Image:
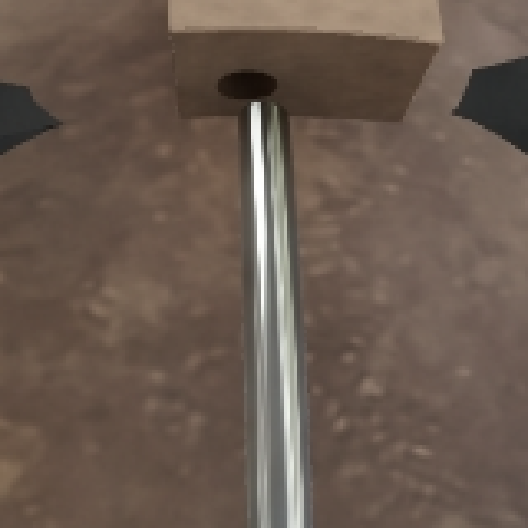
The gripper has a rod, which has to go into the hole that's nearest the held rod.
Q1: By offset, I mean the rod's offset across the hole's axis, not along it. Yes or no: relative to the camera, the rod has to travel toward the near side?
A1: Yes
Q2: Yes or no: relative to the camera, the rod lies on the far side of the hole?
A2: Yes
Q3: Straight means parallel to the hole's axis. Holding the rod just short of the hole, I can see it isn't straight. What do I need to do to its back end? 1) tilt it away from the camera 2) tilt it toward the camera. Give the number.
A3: 1
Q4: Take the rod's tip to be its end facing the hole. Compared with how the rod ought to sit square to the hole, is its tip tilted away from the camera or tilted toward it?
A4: Away from the camera
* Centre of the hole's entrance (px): x=247, y=85
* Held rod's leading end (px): x=263, y=113
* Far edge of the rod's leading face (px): x=263, y=129
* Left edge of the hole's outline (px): x=215, y=87
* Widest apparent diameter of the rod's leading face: 52 px
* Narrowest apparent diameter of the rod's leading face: 32 px
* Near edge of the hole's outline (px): x=245, y=70
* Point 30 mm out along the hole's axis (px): x=254, y=245
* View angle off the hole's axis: 54 degrees
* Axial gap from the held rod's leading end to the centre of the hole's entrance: 5 mm
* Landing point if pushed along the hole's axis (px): x=261, y=90
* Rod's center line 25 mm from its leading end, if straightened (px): x=269, y=248
